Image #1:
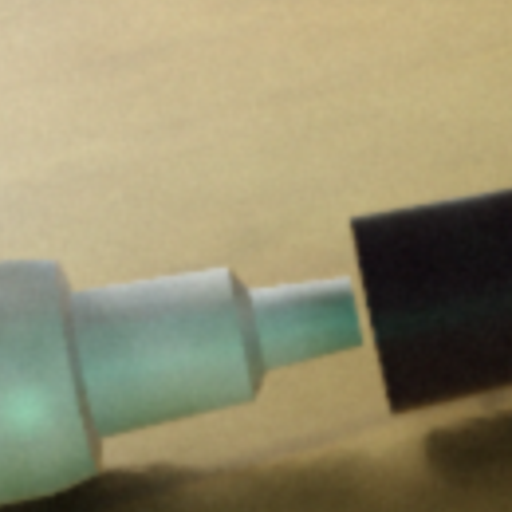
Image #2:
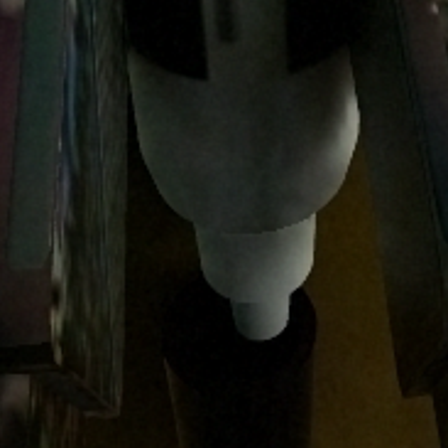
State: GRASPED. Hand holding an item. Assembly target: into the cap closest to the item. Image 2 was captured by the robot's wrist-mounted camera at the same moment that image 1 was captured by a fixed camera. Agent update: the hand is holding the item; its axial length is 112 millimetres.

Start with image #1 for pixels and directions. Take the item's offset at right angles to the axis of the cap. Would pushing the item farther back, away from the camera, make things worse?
Yes
